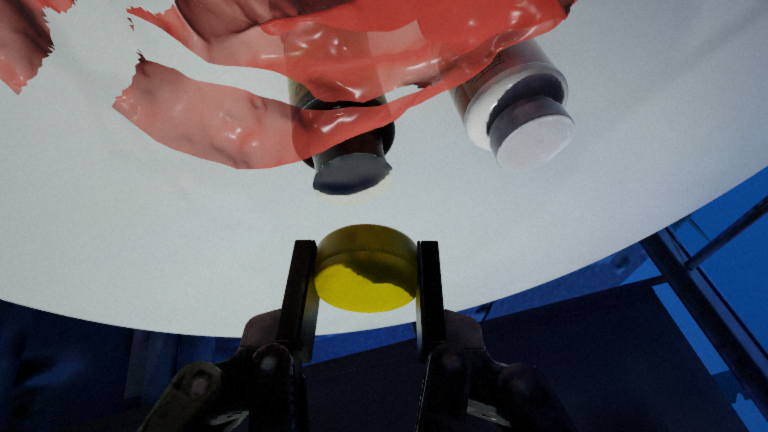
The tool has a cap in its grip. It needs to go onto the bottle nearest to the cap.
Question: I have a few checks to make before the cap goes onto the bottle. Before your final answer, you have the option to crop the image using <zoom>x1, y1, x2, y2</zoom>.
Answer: <zoom>240, 90, 500, 350</zoom>
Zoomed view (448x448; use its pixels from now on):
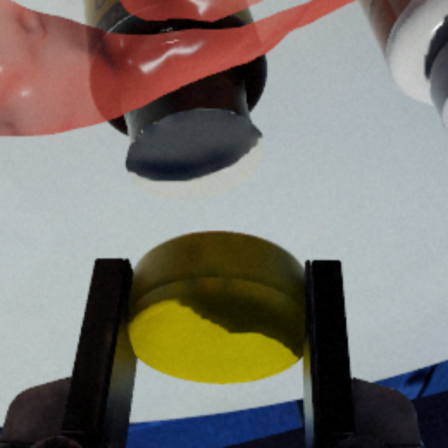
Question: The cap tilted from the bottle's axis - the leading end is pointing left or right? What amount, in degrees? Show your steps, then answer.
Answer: Leading end at [220, 285]
10 mm back along its center line: [218, 324]
If it were straight, that would be at [228, 325]
The difference has a component of 9.3 px left
At about 4.62 px/mm, that's 9.3 / 4.62 = 2.0 mm
Its rear end leans asin(2.0 / 10) = 12° that way, so its leading end points right
Final answer: Right, 12°
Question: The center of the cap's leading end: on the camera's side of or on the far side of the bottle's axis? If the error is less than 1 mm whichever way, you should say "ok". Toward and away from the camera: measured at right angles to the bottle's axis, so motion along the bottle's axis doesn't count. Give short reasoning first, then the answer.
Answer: Leading end at [220, 285], bottle at [196, 158]
Gap along the axis ≈ 37.1 mm
Pushed straight on, it lands at [195, 159]
Its miss has a component of 0.6 px away from the camera
Scale that way ≈ 2.47 px/mm
Offset = 0.6 / 2.47 = 0.2 mm
Final answer: ok
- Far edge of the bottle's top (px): [204, 199]
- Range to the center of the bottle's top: 16.9 cm
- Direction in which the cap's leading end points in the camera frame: [0.01, -0.77, 0.64]
